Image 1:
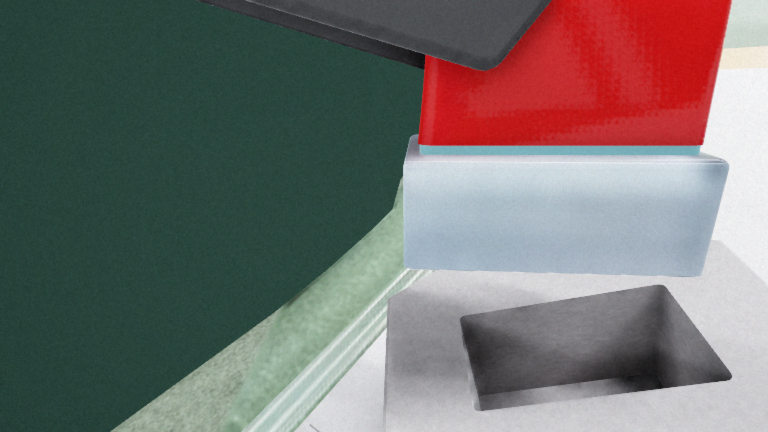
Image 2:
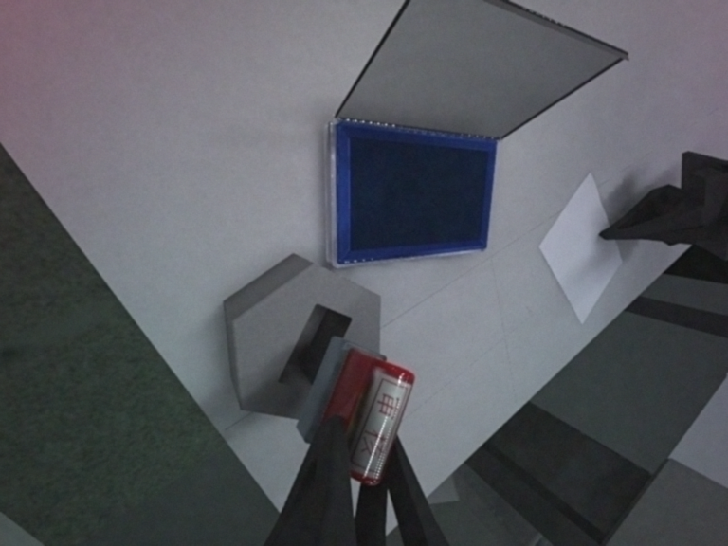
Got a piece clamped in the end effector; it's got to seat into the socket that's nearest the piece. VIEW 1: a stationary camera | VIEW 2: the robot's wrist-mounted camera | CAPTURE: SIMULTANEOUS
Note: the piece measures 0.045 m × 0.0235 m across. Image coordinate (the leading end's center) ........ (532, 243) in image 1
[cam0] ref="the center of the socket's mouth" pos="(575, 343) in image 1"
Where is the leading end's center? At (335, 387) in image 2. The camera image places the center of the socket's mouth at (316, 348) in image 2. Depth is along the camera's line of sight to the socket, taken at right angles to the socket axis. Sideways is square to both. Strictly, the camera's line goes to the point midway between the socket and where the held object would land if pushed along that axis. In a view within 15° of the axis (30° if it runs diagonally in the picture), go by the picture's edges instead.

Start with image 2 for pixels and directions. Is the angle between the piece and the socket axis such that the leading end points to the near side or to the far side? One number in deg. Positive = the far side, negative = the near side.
+17.4

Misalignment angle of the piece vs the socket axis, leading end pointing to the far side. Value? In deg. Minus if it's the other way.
+17.4

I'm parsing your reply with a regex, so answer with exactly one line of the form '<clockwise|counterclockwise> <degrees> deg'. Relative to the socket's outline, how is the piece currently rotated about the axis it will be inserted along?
clockwise 1.7 deg

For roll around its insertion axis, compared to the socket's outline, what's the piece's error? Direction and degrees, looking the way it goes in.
Clockwise 1.7°

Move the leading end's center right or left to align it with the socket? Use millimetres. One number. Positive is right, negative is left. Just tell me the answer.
+5.4

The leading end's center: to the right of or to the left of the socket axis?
left

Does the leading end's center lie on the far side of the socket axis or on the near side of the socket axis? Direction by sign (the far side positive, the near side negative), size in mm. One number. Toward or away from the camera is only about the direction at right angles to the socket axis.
+4.6

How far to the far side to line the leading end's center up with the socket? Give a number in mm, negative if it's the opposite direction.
-4.6
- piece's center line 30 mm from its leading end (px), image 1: (551, 66)
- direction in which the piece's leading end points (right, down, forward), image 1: [0.02, 0.94, 0.34]
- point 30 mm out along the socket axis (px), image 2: (339, 374)
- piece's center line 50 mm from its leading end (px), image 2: (382, 421)
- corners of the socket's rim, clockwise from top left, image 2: (316, 303), (353, 318), (316, 391), (276, 382)
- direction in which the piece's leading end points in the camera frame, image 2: [-0.40, 0.09, 0.91]
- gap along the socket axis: 30.1 mm
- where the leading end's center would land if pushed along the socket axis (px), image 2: (313, 360)
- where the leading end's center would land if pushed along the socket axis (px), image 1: (544, 354)

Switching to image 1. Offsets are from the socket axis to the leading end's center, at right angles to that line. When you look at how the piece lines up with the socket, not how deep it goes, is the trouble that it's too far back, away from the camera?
No

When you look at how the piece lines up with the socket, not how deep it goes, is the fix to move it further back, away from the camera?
Yes
